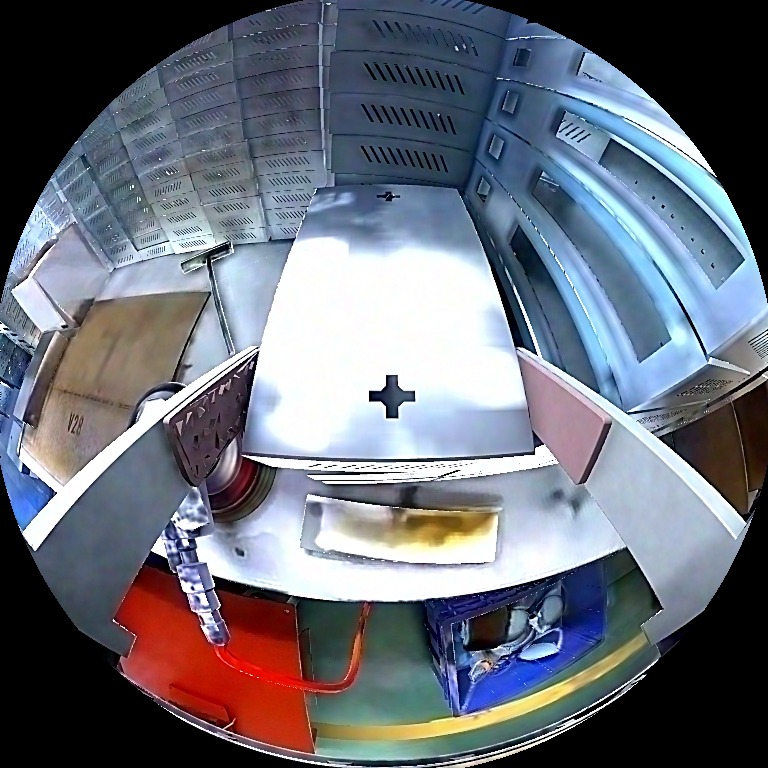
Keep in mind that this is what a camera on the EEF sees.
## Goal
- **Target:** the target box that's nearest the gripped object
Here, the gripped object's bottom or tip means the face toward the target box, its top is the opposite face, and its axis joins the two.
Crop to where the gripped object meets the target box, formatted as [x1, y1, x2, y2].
[200, 100, 670, 570]
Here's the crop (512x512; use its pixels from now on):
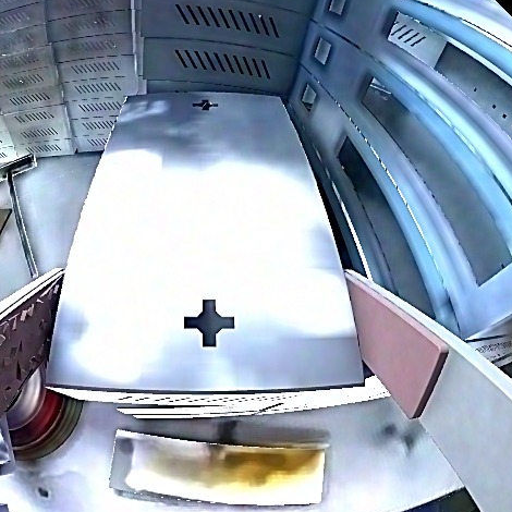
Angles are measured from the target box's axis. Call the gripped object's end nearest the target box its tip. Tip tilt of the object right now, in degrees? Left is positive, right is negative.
-5°
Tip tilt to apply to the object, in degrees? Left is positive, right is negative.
+5°
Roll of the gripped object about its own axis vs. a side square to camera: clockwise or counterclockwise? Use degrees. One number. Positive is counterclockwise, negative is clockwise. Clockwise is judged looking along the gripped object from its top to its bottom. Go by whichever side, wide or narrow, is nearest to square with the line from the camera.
1
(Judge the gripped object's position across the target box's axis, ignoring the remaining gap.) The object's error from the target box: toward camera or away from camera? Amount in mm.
Toward camera, 4.6 mm.
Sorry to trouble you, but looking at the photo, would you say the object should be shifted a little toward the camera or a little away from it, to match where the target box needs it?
away
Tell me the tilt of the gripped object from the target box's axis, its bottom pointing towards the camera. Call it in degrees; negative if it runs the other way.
-1
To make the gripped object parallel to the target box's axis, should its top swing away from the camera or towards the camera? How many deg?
1° away
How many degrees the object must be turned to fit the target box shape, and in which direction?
4° counterclockwise
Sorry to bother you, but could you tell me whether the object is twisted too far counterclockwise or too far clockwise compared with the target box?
Clockwise
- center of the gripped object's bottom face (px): x=204, y=219
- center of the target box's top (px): x=195, y=271
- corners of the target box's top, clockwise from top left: x=130, y=184, x=247, y=186, x=287, y=400, x=115, y=409
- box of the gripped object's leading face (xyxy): [79, 131, 329, 399]
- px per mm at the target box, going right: 1.6
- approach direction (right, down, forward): [-0.09, 0.42, 0.90]
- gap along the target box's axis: 52.9 mm
